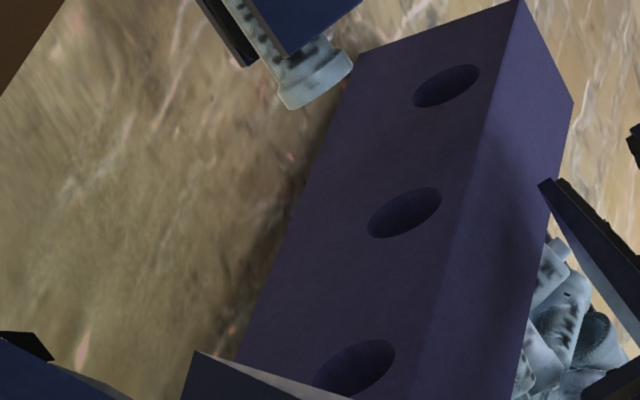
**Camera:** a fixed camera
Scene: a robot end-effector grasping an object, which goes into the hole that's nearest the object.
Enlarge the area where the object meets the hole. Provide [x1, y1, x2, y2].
[240, 20, 500, 280]
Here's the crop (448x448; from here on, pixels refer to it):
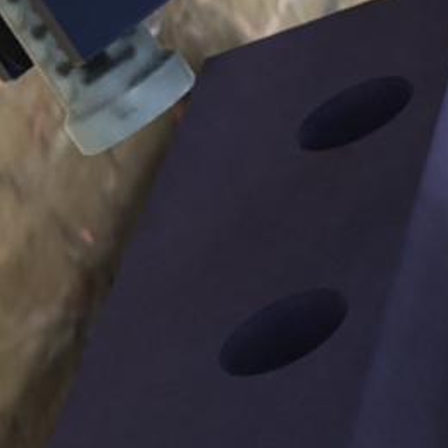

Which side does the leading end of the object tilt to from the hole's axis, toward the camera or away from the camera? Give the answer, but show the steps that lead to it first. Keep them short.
If it were straight, the object would be seen about 69° from end-on
It's seen about 82° from end-on
Its rear end leans 82 - 69 = 13° away from the camera, so its leading end points toward the camera
Final answer: Toward

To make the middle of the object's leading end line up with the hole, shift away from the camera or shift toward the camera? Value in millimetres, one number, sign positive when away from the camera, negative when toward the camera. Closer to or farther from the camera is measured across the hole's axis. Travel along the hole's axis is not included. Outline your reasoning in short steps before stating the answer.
Leading end at (140, 117), hole at (283, 331)
Gap along the axis ≈ 33.1 mm
Pushed straight in, it lands at (252, 322)
Its miss has a component of 23.1 px away from the camera
Scale that way ≈ 3.26 px/mm
Offset = 23.1 / 3.26 = 7.1 mm
Final answer: -7.1

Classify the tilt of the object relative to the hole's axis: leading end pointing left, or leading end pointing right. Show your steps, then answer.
Leading end at (140, 117)
10 mm back along its center line: (96, 53)
If it were straight, that would be at (105, 53)
The difference has a component of 8.2 px left
At about 7.84 px/mm, that's 8.2 / 7.84 = 1.0 mm
Its rear end leans asin(1.0 / 10) = 6° that way, so its leading end points right
Final answer: Right

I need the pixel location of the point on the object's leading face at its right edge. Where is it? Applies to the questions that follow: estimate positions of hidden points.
(196, 78)

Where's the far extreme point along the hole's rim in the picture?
(268, 304)

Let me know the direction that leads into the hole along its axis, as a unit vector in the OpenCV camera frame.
[0.45, 0.80, 0.41]

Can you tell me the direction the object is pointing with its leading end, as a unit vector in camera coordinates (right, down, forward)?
[0.56, 0.80, 0.18]

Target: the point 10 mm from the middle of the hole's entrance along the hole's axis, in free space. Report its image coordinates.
(249, 270)
